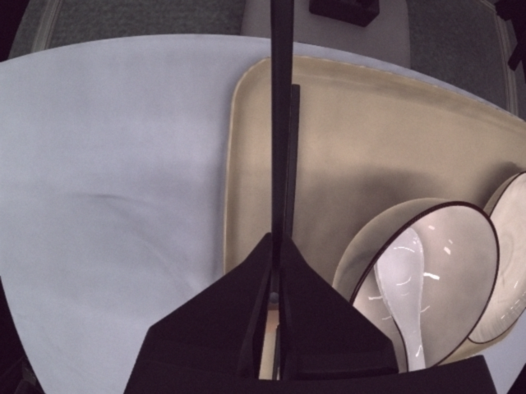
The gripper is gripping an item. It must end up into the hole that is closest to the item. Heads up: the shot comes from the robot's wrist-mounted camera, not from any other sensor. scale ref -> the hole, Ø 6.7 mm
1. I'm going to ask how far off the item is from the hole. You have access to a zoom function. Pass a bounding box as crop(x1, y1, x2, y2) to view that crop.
crop(220, 240, 320, 340)
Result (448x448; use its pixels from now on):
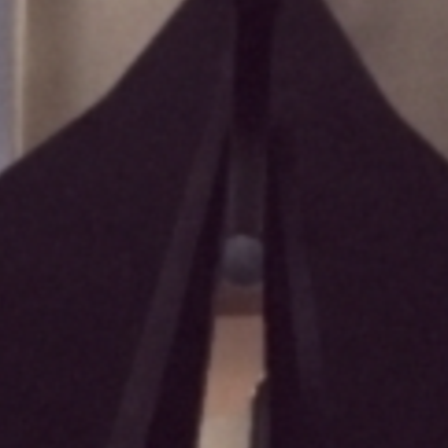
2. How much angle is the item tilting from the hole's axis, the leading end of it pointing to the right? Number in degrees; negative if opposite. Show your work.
Leading end at (246, 223)
30 mm back along its center line: (253, 75)
If it were straight, that would be at (291, 76)
The difference has a component of 36.5 px to the left
At about 10.57 px/mm, that's 36.5 / 10.57 = 3.5 mm
Its tail end leans asin(3.5 / 30) = 7° that way, so its leading end points to the right
=> 7
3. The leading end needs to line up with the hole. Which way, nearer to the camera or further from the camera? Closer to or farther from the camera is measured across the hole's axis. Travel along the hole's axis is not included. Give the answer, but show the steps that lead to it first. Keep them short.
Leading end at (246, 223), hole at (243, 261)
Gap along the axis ≈ 3.9 mm
Pushed straight in, it lands at (242, 239)
Its miss has a component of 20.7 px further from the camera
Scale that way ≈ 7.39 px/mm
Offset = 20.7 / 7.39 = 2.8 mm
=> Nearer
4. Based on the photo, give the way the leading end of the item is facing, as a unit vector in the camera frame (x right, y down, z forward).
[0.02, 0.75, 0.66]
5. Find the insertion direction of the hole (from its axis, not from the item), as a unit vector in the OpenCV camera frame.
[-0.10, 0.74, 0.66]
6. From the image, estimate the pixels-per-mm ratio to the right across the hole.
8.6
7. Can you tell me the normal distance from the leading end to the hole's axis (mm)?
2.9 mm
